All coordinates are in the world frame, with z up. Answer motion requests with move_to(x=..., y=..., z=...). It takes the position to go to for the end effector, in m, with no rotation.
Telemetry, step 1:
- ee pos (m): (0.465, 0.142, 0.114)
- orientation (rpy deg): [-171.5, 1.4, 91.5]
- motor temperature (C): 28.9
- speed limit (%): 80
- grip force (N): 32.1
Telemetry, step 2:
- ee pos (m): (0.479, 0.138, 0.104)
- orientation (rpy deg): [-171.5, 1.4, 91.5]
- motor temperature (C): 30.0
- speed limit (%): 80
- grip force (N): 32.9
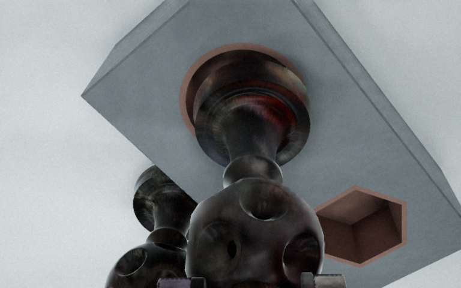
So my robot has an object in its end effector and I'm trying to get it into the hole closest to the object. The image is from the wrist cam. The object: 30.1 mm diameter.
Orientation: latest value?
[-171.5, 1.4, 91.5]
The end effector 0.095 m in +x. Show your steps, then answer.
Now at (0.479, 0.138, 0.104)
Move by (0.095, 0.000, 0.000)
x: 0.479 + 0.095 = 0.574
y: 0.138 + 0.000 = 0.138
z: 0.104 + 0.000 = 0.104
=> move_to(x=0.574, y=0.138, z=0.104)
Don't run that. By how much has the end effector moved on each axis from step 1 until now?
(0.014, -0.004, -0.010)
